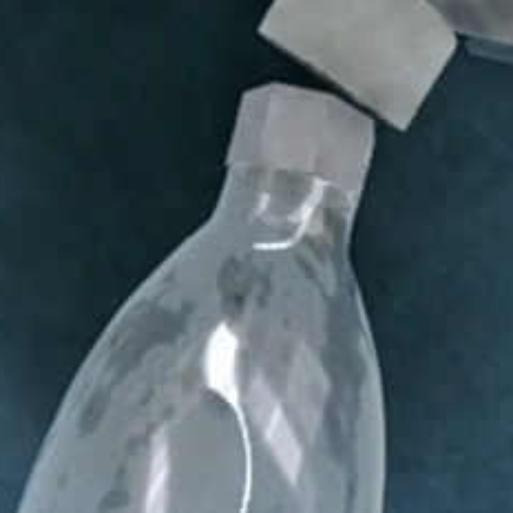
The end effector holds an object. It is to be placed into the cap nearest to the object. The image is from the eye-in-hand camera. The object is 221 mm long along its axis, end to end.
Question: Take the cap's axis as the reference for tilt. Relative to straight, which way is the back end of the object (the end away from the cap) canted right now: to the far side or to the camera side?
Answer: Camera side

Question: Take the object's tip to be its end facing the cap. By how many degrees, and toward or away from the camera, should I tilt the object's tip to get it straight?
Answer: 22 degrees, toward the camera.

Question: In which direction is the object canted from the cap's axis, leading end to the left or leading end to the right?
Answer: Left

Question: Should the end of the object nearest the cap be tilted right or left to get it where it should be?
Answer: right
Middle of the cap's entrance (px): x=332, y=82
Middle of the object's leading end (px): x=311, y=117
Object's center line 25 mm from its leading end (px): x=278, y=244
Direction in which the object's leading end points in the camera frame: [0.25, -0.97, -0.02]
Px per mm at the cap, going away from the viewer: 0.2
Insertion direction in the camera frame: [0.53, -0.77, -0.34]
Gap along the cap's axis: 7.2 mm
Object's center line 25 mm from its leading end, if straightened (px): x=246, y=227
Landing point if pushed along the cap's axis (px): x=332, y=82
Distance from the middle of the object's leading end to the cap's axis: 0.2 mm
